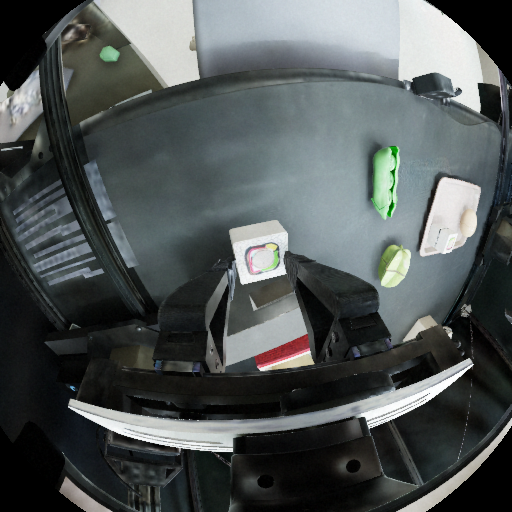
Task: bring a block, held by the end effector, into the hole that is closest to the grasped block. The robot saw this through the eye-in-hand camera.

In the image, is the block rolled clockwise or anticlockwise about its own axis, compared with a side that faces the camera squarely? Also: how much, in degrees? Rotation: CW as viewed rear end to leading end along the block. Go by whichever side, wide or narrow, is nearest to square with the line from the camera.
11° anticlockwise

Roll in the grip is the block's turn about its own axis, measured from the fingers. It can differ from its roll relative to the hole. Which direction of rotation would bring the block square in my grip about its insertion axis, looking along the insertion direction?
Clockwise

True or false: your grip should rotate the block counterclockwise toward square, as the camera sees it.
False

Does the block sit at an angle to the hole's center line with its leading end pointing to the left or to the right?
left

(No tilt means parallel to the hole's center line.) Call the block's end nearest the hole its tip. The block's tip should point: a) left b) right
b

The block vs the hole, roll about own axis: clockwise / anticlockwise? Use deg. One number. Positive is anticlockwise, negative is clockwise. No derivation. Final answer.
0
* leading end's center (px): (261, 271)
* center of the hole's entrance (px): (271, 292)
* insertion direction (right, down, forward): [0.35, 0.76, 0.55]
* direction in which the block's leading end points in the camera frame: [0.10, 0.81, 0.57]
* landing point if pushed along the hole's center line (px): (271, 292)
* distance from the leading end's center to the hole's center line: 0.2 mm
